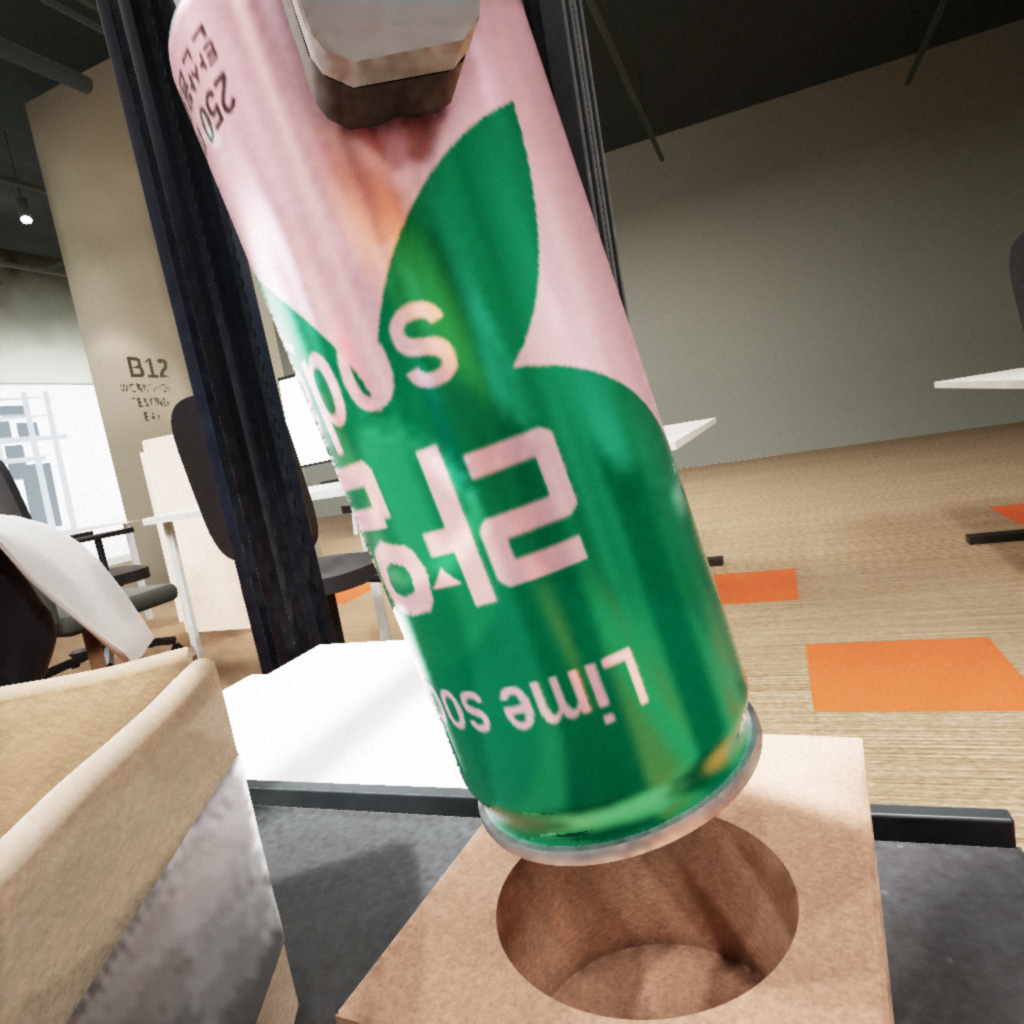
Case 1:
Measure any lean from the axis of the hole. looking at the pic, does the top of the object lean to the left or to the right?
left

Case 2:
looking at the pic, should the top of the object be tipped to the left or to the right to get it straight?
right

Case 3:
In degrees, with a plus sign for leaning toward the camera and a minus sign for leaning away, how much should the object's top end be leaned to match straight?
-3°

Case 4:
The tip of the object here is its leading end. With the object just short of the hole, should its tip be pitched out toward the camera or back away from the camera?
Out toward the camera

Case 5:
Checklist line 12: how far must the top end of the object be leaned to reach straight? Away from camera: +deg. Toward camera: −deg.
3°
